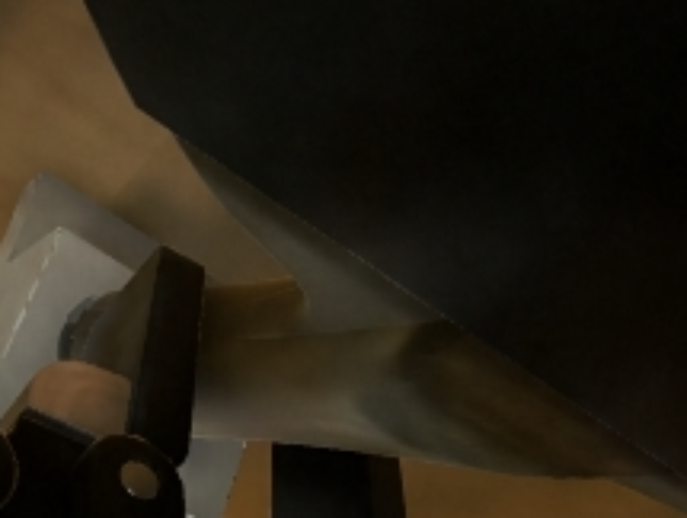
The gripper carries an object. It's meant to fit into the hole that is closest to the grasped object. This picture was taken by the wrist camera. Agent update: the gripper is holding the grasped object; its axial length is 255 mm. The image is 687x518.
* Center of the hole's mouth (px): (141, 368)
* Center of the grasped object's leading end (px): (154, 364)
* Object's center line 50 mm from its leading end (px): (298, 365)
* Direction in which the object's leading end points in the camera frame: [-0.49, -0.01, 0.87]
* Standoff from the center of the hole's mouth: 4.5 mm
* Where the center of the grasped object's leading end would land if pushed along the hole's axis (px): (141, 369)

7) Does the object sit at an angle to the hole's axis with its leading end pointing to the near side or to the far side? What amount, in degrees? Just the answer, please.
Far side, 11°
